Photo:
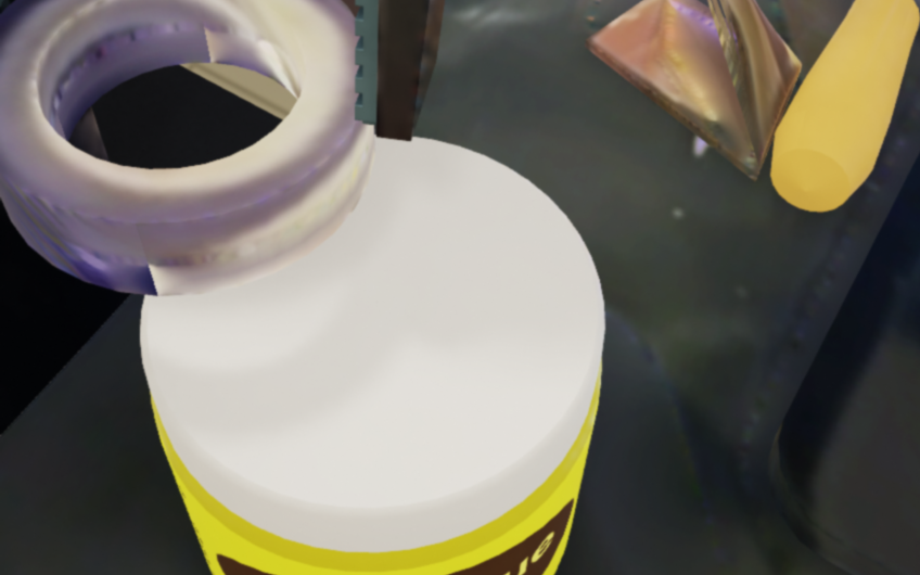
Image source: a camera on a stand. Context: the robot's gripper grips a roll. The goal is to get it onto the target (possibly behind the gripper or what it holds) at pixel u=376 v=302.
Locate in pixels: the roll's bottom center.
[192, 150]

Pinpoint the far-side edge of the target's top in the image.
[343, 132]

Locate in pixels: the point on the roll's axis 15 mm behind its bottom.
[176, 79]

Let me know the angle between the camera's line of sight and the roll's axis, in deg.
41.9 deg

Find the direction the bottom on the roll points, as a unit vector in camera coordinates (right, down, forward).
[-0.09, 0.58, 0.81]

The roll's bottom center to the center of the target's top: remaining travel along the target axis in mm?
25.3 mm

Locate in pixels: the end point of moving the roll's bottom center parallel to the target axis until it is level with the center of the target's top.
[215, 249]

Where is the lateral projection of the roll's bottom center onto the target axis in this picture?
[370, 207]

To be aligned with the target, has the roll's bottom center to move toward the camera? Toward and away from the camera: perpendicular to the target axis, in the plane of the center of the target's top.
Yes

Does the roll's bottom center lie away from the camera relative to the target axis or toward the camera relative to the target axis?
Away

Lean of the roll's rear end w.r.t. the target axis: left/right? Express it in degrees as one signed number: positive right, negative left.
0.7

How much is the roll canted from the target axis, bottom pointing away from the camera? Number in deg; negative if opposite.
-0.3

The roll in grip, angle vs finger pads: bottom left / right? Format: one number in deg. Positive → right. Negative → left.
-0.7
